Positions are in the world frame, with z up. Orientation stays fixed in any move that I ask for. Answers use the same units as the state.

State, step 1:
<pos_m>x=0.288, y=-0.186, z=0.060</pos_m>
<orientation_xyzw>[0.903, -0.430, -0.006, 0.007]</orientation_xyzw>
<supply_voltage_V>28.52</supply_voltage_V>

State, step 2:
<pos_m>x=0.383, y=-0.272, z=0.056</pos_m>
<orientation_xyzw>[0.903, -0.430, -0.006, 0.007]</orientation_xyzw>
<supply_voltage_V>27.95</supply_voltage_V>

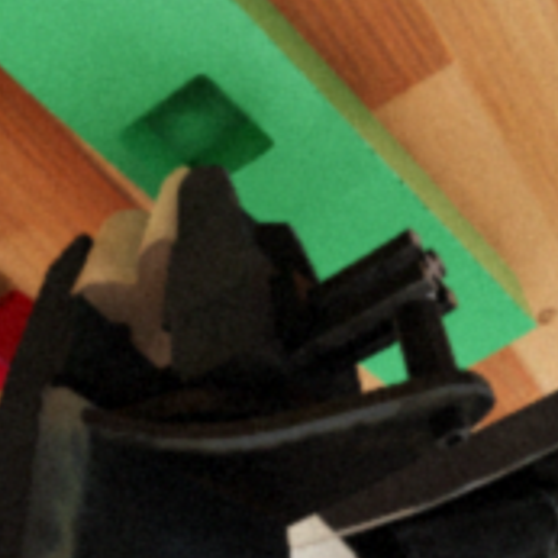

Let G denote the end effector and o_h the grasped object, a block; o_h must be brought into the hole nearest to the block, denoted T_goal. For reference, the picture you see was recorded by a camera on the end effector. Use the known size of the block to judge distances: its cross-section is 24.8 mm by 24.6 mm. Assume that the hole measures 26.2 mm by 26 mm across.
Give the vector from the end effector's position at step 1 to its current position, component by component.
x=0.095, y=-0.086, z=-0.004
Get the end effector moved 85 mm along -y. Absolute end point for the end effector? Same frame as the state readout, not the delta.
x=0.383, y=-0.357, z=0.056
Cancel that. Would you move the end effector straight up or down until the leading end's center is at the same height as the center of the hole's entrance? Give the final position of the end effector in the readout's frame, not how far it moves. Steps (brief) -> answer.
Now at x=0.383, y=-0.272, z=0.056
Move by x=0.000, y=0.000, z=-0.021
x: 0.383 + 0.000 = 0.383
y: -0.272 + 0.000 = -0.272
z: 0.056 - 0.021 = 0.035
So: x=0.383, y=-0.272, z=0.035
